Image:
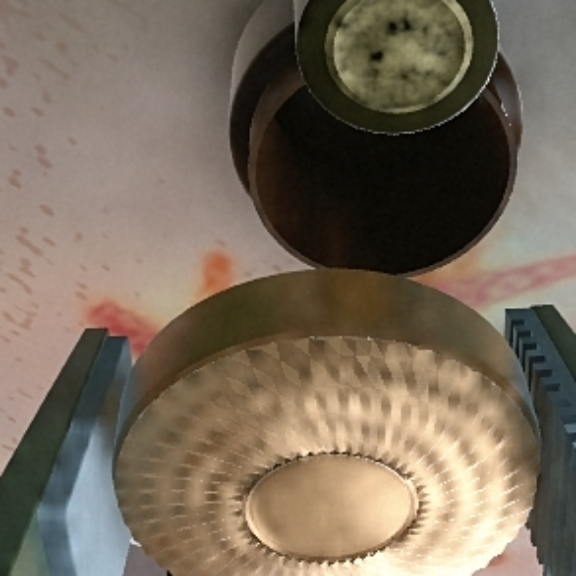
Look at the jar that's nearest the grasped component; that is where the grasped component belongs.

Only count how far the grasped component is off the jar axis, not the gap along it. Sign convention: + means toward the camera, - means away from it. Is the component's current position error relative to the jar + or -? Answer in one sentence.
The error is -.

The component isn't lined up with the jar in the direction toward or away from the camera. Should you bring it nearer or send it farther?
Nearer

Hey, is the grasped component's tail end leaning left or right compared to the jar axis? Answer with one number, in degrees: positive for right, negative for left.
0

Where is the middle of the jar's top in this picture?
[384, 174]

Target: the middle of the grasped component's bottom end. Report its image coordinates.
[325, 430]

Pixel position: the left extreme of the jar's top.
[248, 189]

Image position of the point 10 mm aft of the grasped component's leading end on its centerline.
[328, 487]

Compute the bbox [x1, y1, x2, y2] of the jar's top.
[248, 51, 517, 281]

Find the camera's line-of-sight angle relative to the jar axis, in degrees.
32

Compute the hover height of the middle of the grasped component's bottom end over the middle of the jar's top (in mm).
53.2

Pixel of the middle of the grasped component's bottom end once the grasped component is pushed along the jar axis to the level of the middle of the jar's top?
[312, 209]

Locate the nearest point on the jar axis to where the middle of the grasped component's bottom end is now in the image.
[420, 390]
